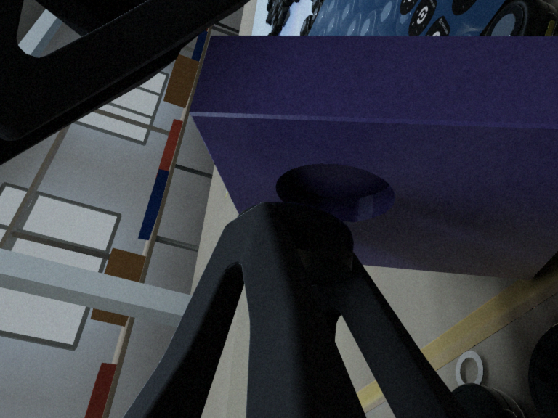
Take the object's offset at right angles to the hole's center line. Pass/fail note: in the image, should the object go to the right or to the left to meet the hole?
To the right
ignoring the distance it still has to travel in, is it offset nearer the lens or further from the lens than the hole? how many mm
nearer the lens, 3.2 mm
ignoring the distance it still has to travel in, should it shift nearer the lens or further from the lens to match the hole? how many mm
further from the lens, 3.2 mm
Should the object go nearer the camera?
No
